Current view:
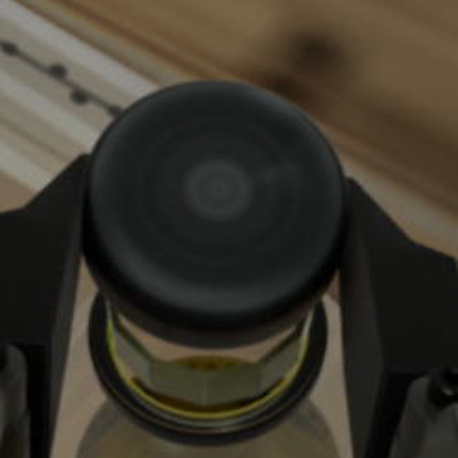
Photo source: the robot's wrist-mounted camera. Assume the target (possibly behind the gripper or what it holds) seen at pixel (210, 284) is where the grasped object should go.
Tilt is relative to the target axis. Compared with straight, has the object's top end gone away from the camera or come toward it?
Toward
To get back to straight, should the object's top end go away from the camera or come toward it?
Away
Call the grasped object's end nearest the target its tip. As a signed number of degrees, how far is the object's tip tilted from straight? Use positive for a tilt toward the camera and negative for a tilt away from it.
-10°
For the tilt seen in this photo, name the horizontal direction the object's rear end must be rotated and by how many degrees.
Left, 3°
